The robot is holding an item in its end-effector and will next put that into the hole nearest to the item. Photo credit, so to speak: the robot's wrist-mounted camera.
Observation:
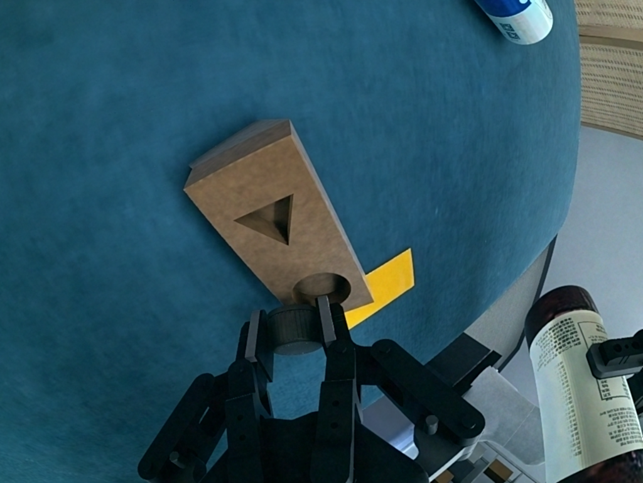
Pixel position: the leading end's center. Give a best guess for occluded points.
(293, 315)
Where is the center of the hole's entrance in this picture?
(321, 292)
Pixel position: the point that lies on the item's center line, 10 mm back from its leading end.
(295, 332)
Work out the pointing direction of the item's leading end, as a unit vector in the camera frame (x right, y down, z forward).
[-0.17, -0.80, 0.57]
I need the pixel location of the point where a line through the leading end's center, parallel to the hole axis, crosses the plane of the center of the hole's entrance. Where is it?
(291, 297)
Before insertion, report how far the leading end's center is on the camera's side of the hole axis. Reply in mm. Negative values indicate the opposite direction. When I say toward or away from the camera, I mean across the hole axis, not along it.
-1
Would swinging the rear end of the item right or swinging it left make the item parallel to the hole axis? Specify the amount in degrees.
left, 2°
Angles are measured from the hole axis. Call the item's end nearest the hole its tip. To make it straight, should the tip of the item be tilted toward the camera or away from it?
The tip should be tilted 11° away from the camera.
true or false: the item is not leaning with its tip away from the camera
true
